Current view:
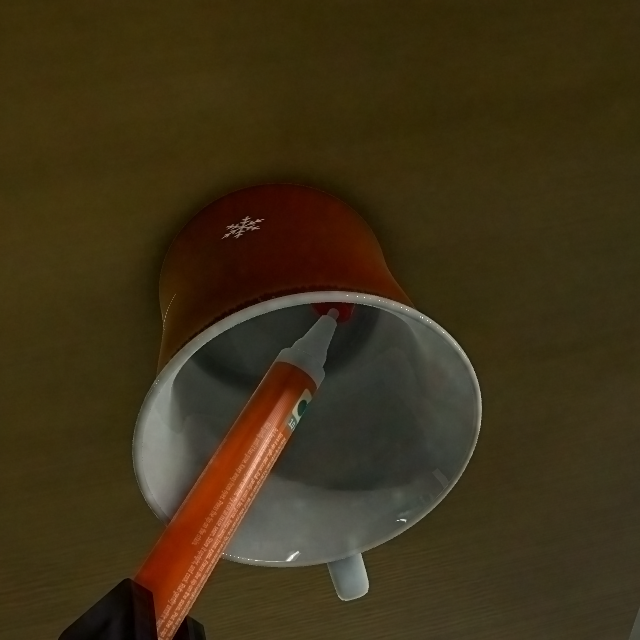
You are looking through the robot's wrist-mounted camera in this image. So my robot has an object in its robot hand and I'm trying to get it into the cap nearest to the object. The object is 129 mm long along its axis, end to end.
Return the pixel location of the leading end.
[335, 310]

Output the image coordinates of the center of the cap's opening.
[330, 308]

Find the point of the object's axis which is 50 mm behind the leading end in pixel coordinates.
[263, 428]

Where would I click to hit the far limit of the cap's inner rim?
[326, 317]

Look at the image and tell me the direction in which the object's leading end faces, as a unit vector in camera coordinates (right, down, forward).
[0.45, -0.72, 0.53]

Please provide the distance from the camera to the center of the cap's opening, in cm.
19.2 cm

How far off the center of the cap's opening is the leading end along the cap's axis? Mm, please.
1.6 mm

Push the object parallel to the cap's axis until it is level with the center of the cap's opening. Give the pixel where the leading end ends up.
[337, 307]

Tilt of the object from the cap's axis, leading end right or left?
right

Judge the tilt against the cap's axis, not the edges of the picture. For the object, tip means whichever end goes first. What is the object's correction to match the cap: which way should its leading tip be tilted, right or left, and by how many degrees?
Left, 3.7 degrees

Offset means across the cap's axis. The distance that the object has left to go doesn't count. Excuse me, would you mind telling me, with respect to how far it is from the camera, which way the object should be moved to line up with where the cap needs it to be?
Farther from the camera

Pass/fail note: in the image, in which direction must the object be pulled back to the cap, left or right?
Left

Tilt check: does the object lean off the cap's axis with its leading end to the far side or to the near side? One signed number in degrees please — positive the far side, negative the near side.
-1.4
